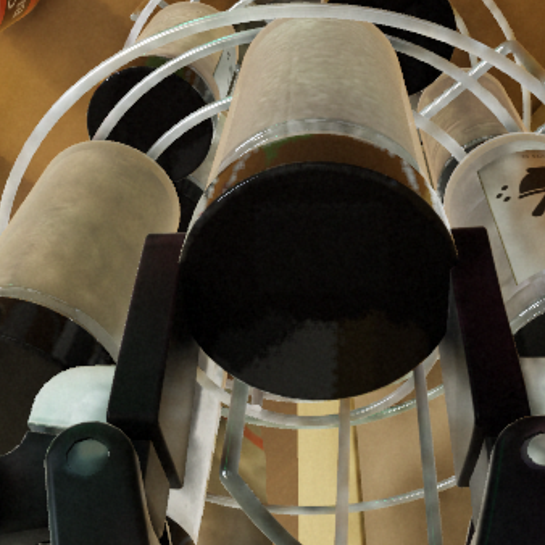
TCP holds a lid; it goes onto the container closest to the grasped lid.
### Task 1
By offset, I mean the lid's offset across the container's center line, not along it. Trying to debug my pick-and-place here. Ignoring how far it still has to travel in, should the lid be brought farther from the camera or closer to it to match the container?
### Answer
Farther

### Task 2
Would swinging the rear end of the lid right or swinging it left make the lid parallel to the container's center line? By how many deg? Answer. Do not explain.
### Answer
left, 1 deg

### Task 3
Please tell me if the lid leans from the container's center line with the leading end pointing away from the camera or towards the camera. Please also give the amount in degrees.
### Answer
away, 5 deg

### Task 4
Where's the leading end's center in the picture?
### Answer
(319, 256)

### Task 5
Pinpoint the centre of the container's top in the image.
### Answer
(318, 228)

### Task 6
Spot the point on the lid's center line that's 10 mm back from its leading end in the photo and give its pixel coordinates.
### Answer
(318, 287)

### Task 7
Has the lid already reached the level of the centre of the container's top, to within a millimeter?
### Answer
no

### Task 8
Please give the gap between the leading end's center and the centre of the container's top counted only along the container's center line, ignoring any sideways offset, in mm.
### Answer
10.1 mm

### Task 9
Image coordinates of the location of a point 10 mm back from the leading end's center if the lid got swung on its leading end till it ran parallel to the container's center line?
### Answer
(318, 291)
